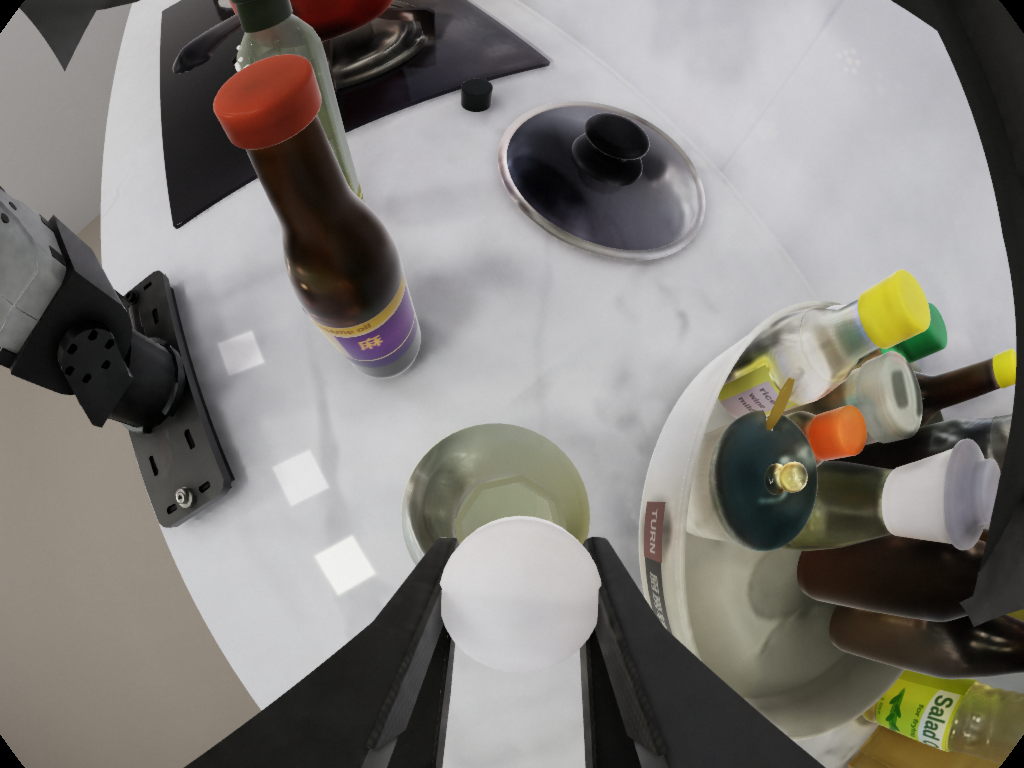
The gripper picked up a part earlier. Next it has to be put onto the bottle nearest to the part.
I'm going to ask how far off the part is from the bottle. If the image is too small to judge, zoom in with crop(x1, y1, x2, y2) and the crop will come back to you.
crop(340, 400, 700, 760)
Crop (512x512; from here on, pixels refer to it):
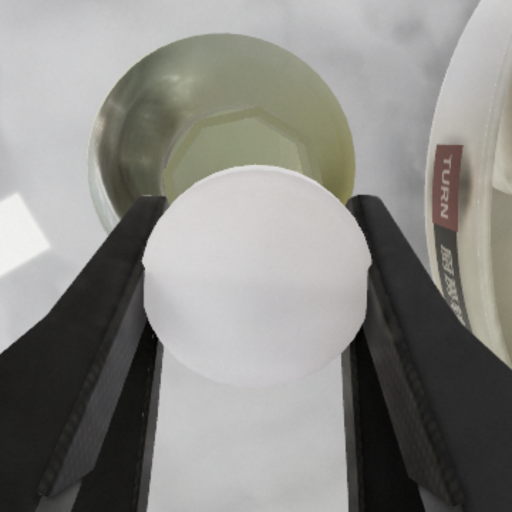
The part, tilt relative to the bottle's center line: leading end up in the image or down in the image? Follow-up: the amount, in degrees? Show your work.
Leading end at (256, 266)
10 mm back along its center line: (257, 283)
If it were straight, that would be at (265, 282)
The difference has a component of 1.1 px down in the image
At about 7.04 px/mm, that's 1.1 / 7.04 = 0.2 mm
Its tail end leans asin(0.2 / 10) = 1° that way, so its leading end points up in the image
So: 1° up
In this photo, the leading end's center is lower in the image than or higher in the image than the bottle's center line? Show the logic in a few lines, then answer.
Leading end at (256, 266), bottle at (245, 187)
Gap along the axis ≈ 4.8 mm
Pushed straight on, it lands at (253, 260)
Its miss has a component of 72.5 px down in the image
Scale that way ≈ 6.2 px/mm
Offset = 72.5 / 6.2 = 11.7 mm
So: Lower
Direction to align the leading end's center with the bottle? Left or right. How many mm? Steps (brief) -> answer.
Leading end at (256, 266), bottle at (245, 187)
Gap along the axis ≈ 4.8 mm
Pushed straight on, it lands at (253, 260)
Its miss has a component of 8.0 px right
Scale that way ≈ 6.41 px/mm
Offset = 8.0 / 6.41 = 1.2 mm
So: 1.2 mm left
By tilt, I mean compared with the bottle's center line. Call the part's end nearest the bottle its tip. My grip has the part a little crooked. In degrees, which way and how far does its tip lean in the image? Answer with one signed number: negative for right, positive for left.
-6°
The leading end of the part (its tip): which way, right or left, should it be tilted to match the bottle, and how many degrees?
Left, 6°
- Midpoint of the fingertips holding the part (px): (257, 218)
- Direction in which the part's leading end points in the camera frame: [0.01, 0.24, 0.97]
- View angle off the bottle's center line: 8°
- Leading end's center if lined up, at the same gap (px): (248, 190)
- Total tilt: 6°
